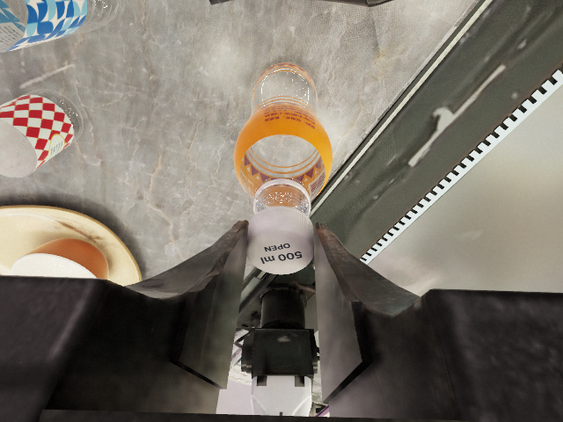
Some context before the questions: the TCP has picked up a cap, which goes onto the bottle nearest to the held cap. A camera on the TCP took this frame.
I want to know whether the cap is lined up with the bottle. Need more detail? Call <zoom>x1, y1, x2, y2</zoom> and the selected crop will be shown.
<zoom>220, 180, 330, 290</zoom>
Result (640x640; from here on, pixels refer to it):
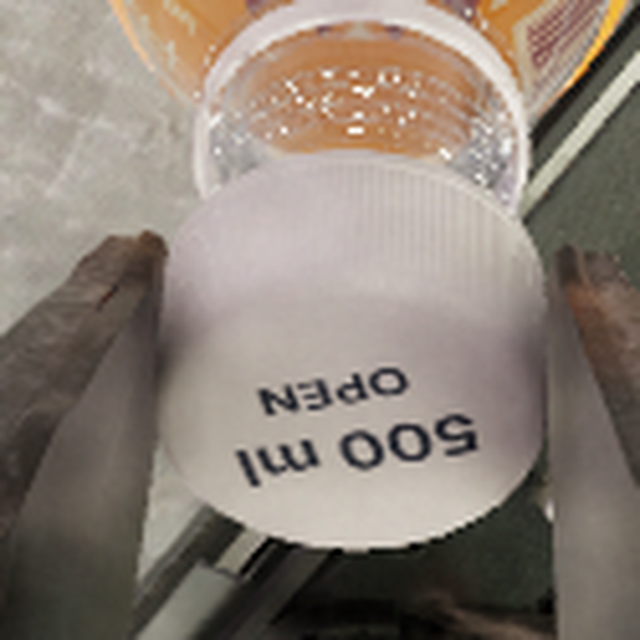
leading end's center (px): (354, 297)
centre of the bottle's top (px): (354, 249)
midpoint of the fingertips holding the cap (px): (354, 235)
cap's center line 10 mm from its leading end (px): (350, 389)
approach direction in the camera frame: [0.02, -0.58, 0.81]
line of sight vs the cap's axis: 43°
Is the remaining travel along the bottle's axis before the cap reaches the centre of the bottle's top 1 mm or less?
no
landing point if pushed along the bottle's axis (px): (355, 247)
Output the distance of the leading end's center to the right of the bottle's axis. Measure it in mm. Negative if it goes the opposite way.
+0.1
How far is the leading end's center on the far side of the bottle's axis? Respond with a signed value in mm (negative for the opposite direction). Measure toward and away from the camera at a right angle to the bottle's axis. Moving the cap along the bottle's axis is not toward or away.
-0.2
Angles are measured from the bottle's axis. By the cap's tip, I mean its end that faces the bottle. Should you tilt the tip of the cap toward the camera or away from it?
away
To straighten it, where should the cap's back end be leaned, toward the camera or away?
It should be leaned toward the camera.
